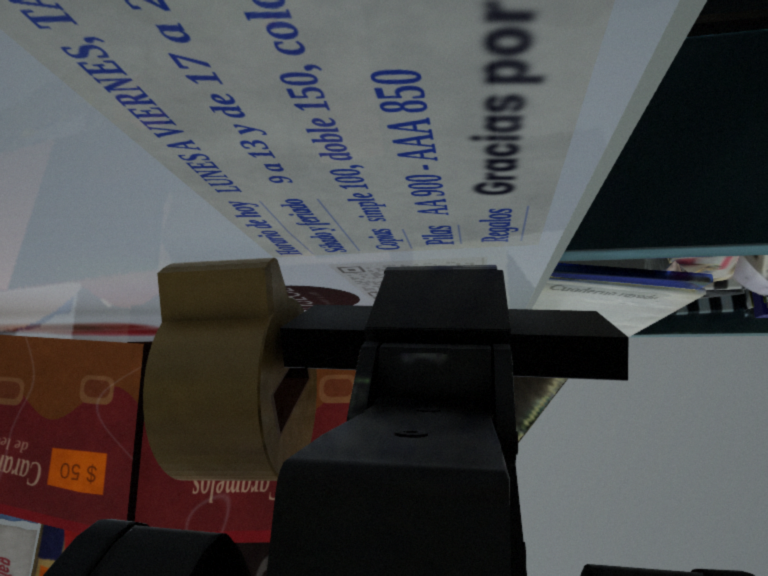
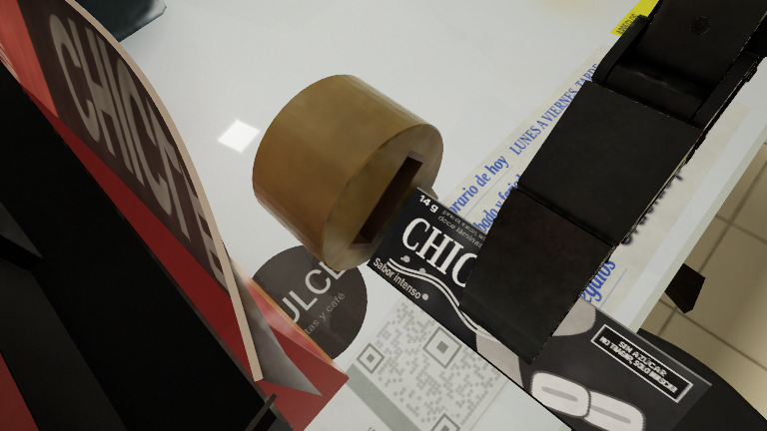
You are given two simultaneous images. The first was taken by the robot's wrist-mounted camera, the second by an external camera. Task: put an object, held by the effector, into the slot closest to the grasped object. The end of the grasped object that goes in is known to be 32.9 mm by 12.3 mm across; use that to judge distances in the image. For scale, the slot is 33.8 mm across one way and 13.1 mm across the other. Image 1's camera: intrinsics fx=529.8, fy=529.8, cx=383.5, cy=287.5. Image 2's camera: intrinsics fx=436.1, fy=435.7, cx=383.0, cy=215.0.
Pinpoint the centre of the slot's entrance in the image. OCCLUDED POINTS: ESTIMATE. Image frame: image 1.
[293, 385]

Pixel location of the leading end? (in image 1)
[299, 333]

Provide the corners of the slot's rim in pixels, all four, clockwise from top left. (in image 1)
[303, 344], [308, 378], [280, 433], [273, 394]

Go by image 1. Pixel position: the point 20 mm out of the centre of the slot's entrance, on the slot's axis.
[353, 384]

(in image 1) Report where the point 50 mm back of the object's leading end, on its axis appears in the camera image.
[452, 337]

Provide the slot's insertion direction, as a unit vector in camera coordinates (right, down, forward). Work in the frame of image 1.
[-0.99, 0.05, 0.14]

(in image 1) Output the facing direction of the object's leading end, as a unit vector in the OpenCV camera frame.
[-0.99, -0.01, 0.17]

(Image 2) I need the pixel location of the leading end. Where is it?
[396, 227]

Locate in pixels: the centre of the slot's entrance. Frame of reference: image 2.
[387, 202]

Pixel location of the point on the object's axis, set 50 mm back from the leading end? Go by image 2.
[513, 314]

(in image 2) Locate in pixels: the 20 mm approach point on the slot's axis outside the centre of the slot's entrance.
[434, 238]

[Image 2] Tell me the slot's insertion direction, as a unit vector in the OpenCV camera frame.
[-0.72, -0.57, 0.39]

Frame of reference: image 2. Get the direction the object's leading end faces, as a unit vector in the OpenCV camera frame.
[-0.72, -0.53, 0.44]

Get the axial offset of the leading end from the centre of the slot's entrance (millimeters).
2 mm

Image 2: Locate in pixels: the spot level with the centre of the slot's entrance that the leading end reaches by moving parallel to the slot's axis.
[393, 224]

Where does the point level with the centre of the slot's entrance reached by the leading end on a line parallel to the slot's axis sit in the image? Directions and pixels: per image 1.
[293, 333]

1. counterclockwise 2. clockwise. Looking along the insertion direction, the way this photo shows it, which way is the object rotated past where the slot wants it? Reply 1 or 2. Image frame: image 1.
2

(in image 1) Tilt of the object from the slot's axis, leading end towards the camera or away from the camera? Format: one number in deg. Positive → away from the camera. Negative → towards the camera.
+1

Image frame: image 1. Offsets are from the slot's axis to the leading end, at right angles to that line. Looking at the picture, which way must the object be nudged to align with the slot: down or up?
Down

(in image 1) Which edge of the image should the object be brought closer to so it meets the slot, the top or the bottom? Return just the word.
bottom

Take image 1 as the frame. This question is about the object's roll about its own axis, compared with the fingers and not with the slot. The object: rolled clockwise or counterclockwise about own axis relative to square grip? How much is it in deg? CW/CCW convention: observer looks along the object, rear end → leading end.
Clockwise, 11°

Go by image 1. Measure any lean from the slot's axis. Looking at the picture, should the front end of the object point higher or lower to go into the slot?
lower

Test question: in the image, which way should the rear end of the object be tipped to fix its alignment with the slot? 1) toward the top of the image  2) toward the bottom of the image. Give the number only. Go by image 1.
1

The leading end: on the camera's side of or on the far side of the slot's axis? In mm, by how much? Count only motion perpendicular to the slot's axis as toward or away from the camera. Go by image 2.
Far side, 16 mm

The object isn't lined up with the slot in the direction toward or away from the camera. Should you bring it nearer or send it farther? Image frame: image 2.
Nearer

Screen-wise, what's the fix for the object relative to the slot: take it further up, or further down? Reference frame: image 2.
Take it further up on the screen.

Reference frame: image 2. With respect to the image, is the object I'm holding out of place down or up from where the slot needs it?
down

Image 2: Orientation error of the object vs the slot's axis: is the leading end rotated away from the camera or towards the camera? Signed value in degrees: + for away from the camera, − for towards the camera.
+3

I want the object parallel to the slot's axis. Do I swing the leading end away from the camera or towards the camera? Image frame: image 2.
Towards
